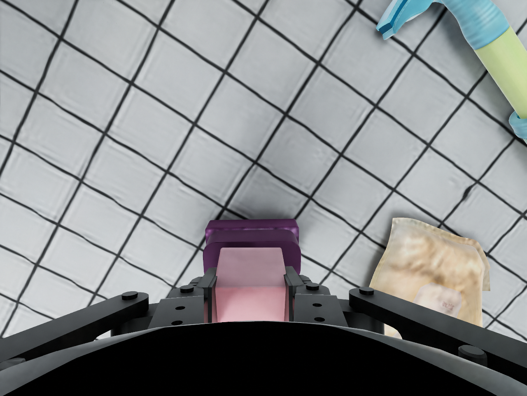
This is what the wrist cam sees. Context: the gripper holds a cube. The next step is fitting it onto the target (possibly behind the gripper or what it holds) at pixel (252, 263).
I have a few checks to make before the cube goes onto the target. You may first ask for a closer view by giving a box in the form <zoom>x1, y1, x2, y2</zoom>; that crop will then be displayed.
<zoom>130, 200, 300, 370</zoom>
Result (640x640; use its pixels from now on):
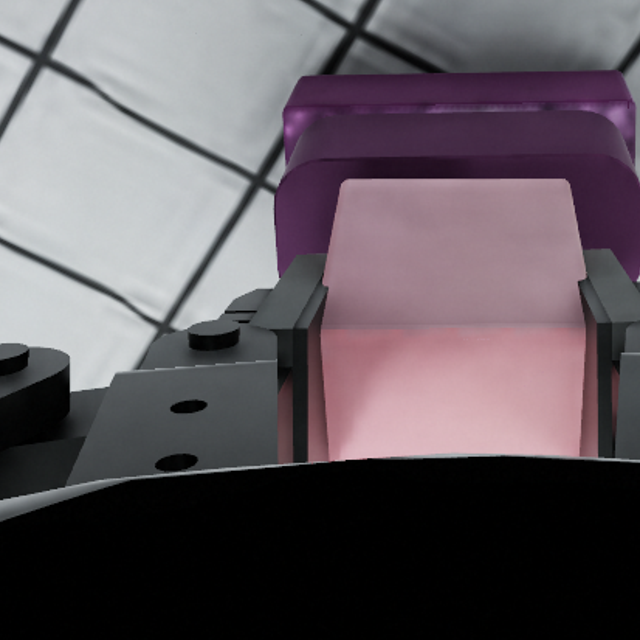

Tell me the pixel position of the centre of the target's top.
(459, 237)

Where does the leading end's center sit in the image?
(455, 268)

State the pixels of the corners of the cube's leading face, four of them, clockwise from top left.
(340, 176), (570, 175), (560, 352), (348, 354)

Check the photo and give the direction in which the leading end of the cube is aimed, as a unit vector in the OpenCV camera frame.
[-0.04, -0.37, 0.93]

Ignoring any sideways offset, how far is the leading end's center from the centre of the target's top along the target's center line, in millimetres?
13 mm

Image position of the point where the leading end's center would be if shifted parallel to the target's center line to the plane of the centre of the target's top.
(456, 228)

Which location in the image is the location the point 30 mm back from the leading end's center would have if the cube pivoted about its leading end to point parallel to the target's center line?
(451, 392)

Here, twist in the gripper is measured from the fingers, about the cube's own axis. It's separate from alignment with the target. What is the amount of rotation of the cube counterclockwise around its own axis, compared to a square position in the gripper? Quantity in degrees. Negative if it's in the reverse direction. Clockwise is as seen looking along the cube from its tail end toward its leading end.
-1

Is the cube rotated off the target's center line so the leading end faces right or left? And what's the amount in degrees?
left, 1°

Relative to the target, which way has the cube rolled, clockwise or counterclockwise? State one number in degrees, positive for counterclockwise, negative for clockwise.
-1

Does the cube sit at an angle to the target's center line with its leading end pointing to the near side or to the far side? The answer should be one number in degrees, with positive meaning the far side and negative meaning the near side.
-8

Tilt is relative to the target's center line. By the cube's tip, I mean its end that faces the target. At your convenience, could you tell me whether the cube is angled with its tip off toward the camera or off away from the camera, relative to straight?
Toward

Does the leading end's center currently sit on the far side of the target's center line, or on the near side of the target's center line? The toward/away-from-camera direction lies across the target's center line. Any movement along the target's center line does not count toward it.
near side

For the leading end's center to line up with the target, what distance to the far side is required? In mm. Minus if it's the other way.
2
